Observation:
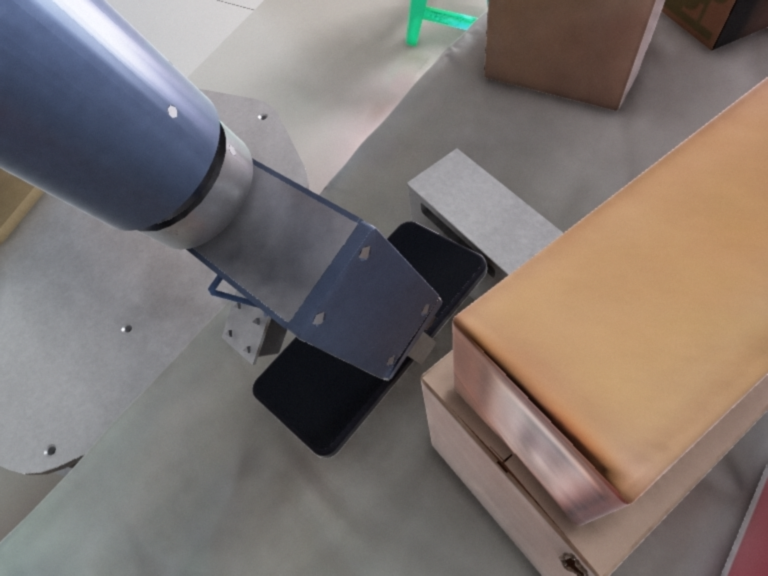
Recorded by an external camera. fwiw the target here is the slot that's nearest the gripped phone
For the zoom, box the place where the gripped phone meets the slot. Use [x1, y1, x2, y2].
[150, 110, 560, 520]
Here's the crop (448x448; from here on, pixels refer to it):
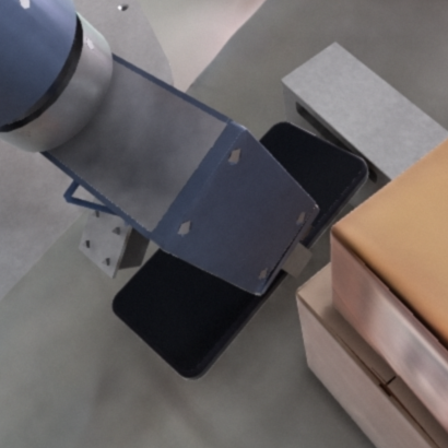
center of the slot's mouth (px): (334, 141)
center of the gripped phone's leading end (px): (325, 142)
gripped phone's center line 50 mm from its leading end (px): (277, 197)
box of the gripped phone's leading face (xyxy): [285, 118, 368, 168]
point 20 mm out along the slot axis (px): (311, 158)
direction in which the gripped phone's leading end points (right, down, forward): [0.64, -0.71, 0.28]
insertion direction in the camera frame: [0.78, -0.58, 0.22]
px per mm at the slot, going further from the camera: 0.6
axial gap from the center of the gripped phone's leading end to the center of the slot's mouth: 7.4 mm
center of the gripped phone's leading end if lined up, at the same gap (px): (326, 147)
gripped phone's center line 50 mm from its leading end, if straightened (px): (265, 186)
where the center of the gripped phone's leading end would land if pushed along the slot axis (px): (334, 136)
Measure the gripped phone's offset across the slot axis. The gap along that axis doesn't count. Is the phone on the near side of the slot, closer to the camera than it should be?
Yes
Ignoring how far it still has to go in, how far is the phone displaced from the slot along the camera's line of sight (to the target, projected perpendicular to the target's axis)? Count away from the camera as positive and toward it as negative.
-4.1 mm
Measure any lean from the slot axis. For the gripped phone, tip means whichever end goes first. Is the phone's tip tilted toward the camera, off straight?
No.
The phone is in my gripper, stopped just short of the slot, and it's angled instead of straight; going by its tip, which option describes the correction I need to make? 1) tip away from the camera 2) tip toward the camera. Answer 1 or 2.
2
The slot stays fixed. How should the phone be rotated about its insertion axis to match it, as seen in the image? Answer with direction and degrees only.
clockwise 9 degrees
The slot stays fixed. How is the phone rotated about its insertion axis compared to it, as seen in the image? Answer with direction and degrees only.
counterclockwise 9 degrees
